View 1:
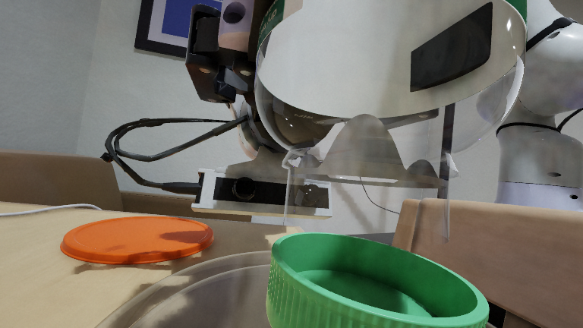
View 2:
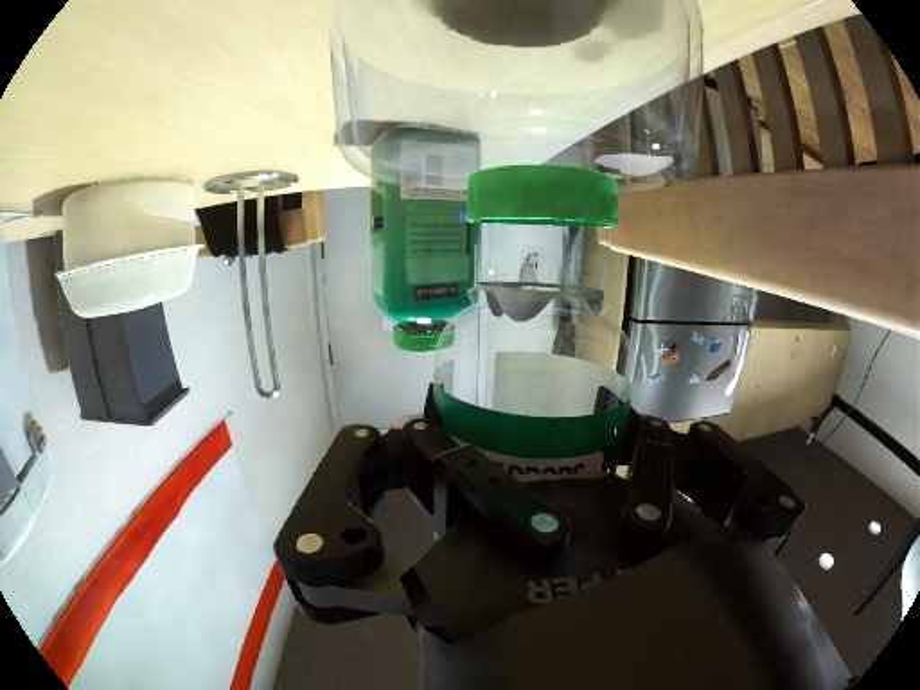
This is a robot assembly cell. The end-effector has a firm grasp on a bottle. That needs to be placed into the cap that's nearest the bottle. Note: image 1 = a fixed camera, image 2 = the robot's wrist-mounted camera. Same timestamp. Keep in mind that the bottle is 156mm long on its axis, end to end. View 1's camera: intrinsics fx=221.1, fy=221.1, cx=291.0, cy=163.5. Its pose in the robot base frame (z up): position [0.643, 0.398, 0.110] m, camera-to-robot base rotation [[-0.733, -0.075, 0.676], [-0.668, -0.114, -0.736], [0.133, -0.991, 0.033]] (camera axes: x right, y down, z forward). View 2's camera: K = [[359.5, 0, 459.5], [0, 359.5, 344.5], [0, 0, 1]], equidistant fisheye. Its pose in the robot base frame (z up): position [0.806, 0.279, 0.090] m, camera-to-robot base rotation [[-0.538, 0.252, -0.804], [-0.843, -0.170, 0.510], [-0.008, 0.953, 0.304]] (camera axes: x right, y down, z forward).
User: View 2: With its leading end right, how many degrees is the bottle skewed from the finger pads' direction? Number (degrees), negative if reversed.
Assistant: 0
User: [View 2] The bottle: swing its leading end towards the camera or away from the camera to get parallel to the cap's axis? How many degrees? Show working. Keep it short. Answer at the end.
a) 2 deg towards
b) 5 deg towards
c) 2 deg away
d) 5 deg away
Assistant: Leading end at (541, 247)
50 mm back along its center line: (533, 374)
If it were straight, that would be at (534, 371)
The difference has a component of 3.6 px towards the camera
At about 0.91 px/mm, that's 3.6 / 0.91 = 4.0 mm
Its back end leans asin(4.0 / 50) = 5° that way, so its leading end points away from the camera
=> b
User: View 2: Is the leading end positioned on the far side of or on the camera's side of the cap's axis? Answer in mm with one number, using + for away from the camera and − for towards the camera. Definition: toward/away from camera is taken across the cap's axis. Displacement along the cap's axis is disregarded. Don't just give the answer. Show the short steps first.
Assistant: View 2: leading end at (541, 247), cap at (541, 221)
View 1: leading end at (357, 224), cap at (364, 261)
Let g be the gap along the axis, d the offset away from view 2's camera, and s the offset to the right in view 2
s ≈ 0.2 mm
In view 2 it looks 10.1 mm out along the axis: 1.0 g + 0.04 d = 10.1
In view 1 it looks -3.5 mm across the axis (right is positive): 0.75 d + 0.66 s = -3.5
Solving: g = 10.3 mm, d = -4.8 mm
=> -4.8
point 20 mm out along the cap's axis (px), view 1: (371, 198)
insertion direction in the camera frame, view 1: [-0.13, 0.99, -0.03]
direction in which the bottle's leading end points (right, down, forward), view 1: [-0.10, 0.99, -0.10]
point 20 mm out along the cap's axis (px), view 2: (540, 271)
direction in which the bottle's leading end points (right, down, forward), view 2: [0.02, -0.97, -0.23]
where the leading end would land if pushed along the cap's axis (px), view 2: (542, 220)
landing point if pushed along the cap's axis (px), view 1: (353, 255)
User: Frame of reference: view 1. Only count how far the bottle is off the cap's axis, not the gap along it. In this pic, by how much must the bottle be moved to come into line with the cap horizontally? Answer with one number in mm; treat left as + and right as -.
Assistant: -3.4 mm
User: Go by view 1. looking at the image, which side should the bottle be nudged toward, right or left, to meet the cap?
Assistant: right
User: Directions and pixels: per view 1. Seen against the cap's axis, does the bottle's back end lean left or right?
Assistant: left
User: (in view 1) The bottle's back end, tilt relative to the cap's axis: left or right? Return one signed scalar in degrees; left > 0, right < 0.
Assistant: 3
